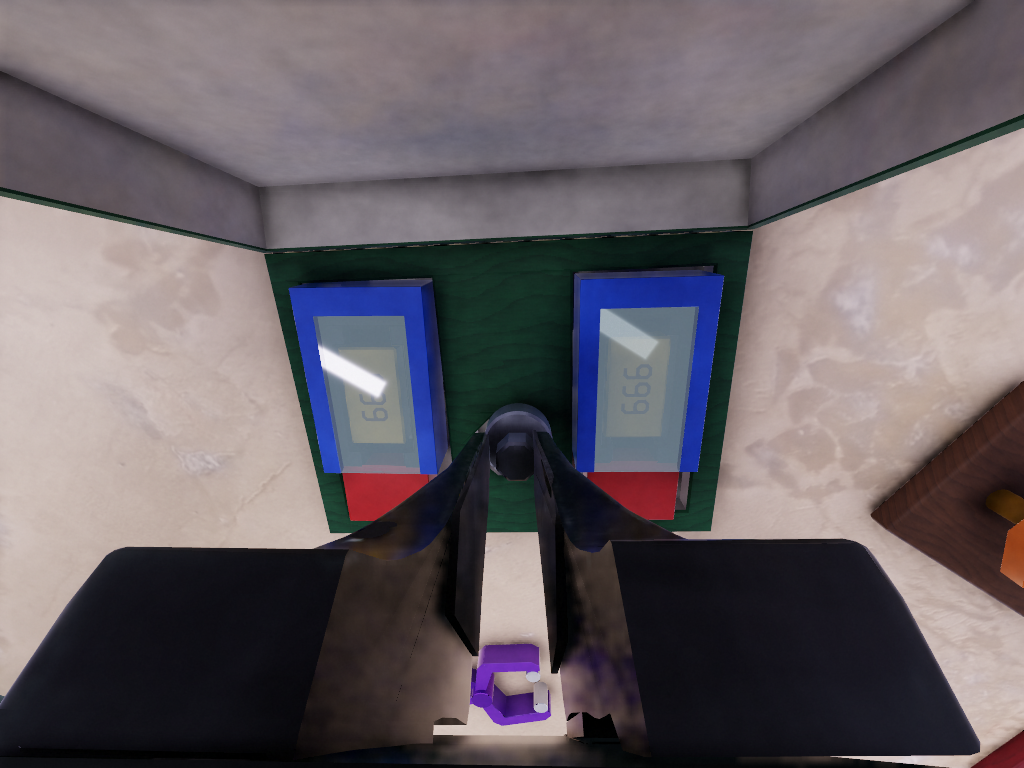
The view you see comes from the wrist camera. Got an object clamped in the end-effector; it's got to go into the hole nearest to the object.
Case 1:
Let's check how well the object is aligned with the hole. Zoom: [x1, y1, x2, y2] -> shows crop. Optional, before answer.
[390, 320, 570, 500]
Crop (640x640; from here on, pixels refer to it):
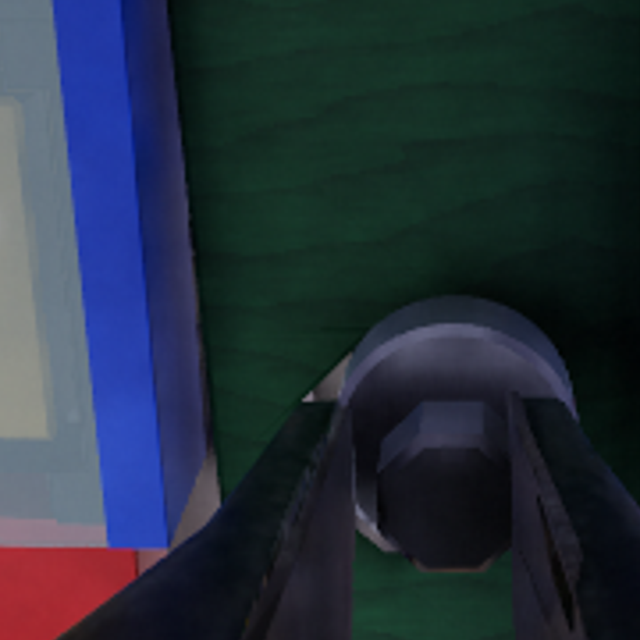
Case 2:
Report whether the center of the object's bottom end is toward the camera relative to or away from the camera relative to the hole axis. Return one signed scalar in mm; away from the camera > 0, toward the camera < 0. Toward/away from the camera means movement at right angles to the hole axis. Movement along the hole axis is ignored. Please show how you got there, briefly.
Leading end at [456, 405], hole at [428, 448]
Gap along the axis ≈ 5.0 mm
Pushed straight in, it lands at [457, 385]
Its miss has a component of 65.2 px toward the camera
Scale that way ≈ 7.74 px/mm
Offset = 65.2 / 7.74 = 8.4 mm
Answer: -8.4
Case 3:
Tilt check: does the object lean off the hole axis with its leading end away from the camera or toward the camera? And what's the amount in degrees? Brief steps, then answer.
If it were straight, the object would be seen about 27° from end-on
It's seen about 20° from end-on
Its rear end leans 27 - 20 = 7° toward the camera, so its leading end points away from the camera
Answer: 7° away
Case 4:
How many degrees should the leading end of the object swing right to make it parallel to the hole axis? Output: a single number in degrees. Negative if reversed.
0
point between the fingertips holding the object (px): [448, 379]
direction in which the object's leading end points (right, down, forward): [0.03, -0.22, 0.97]
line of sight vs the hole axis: 29°
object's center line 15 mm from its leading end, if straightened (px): [451, 472]
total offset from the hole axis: 8.9 mm
